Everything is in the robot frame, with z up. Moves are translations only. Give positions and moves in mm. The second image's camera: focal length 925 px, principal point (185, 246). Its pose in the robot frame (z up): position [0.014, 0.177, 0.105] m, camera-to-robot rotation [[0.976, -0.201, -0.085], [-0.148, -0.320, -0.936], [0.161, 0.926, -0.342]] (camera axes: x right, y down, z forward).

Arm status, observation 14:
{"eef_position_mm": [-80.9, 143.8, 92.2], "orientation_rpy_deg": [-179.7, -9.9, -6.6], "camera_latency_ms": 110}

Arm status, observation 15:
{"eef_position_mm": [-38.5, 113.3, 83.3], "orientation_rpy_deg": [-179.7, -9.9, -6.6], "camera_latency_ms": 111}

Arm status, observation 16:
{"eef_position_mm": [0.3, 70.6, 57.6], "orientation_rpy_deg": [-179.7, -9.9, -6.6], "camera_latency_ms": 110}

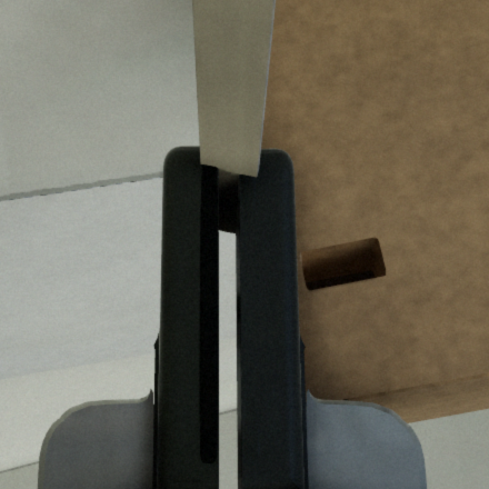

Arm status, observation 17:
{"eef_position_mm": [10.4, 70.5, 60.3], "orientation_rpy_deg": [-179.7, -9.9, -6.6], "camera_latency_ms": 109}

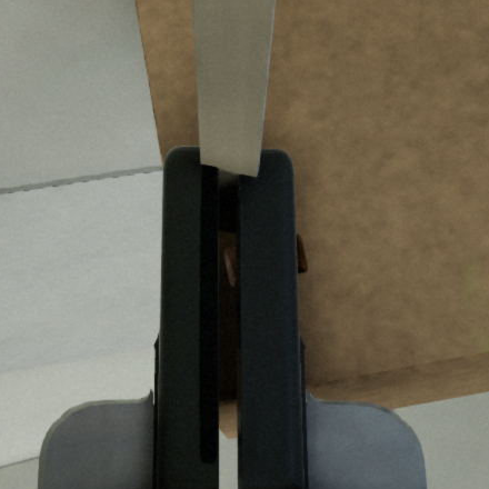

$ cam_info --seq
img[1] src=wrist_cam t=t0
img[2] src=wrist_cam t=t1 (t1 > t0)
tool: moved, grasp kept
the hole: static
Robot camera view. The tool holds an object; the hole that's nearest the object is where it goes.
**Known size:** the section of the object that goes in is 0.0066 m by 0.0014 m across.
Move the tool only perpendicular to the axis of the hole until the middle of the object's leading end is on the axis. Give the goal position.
[14.4, 70.5, 64.2]
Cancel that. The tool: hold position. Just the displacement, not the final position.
[0.0, 0.0, 0.0]
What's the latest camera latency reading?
109 ms
